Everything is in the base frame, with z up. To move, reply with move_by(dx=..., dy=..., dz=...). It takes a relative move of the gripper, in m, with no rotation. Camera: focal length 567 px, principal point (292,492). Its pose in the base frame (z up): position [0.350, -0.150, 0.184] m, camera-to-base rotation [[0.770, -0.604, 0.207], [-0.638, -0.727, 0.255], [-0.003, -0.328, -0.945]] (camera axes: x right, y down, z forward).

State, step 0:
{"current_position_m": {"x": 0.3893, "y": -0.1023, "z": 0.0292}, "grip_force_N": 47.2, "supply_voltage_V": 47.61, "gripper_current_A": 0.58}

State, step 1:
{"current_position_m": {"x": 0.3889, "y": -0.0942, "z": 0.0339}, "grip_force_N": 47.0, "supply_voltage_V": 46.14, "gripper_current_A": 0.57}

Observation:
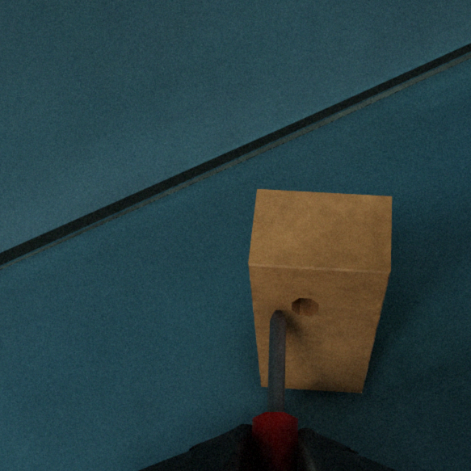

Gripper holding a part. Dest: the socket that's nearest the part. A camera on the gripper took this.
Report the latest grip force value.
47.0 N

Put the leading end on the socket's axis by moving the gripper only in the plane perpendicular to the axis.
move_by(dx=0.0060, dy=-0.0057, dz=0.0017)

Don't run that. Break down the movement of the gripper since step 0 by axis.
{"x": -0.0004, "y": 0.0081, "z": 0.0047}
